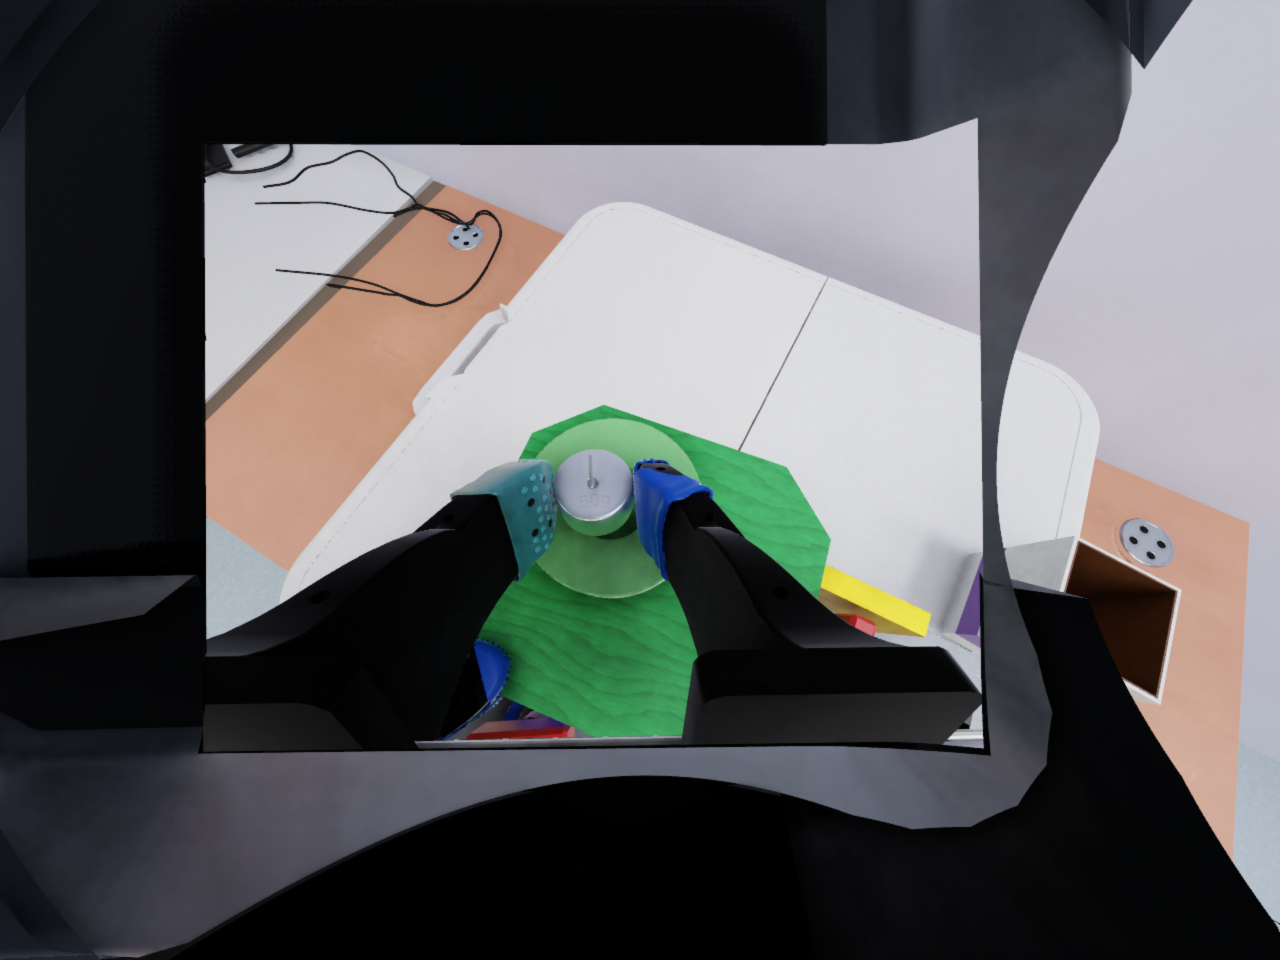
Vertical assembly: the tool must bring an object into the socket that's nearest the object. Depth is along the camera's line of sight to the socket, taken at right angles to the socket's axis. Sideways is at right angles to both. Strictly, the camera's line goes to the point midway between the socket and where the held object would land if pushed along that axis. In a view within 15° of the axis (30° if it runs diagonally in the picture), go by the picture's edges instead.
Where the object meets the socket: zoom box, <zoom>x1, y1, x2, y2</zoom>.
<zoom>500, 430, 690, 620</zoom>
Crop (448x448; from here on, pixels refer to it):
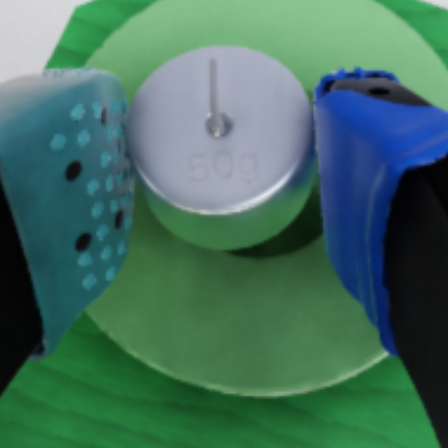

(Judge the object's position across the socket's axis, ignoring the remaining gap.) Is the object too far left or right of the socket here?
left

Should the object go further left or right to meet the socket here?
right

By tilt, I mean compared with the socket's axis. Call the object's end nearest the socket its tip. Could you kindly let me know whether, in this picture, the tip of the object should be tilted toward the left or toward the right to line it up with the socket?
The tip should be tilted toward the right.

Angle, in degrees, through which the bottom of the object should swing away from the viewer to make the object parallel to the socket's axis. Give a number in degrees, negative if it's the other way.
7.1

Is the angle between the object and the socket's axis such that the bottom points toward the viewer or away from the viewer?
Toward

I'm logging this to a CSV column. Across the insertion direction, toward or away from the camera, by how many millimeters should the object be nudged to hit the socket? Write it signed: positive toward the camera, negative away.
-2.0

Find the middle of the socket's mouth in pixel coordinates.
(261, 165)

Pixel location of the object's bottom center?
(229, 169)

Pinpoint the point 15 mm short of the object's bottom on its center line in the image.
(218, 123)

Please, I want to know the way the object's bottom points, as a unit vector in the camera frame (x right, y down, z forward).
[-0.01, 0.45, 0.89]

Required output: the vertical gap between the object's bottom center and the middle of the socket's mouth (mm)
10.3

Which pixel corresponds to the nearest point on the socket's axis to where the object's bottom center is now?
(255, 146)

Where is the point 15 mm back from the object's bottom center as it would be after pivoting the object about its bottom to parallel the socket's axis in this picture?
(216, 138)

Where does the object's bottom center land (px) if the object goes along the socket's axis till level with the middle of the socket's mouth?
(237, 187)

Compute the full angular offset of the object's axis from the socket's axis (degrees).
7.9
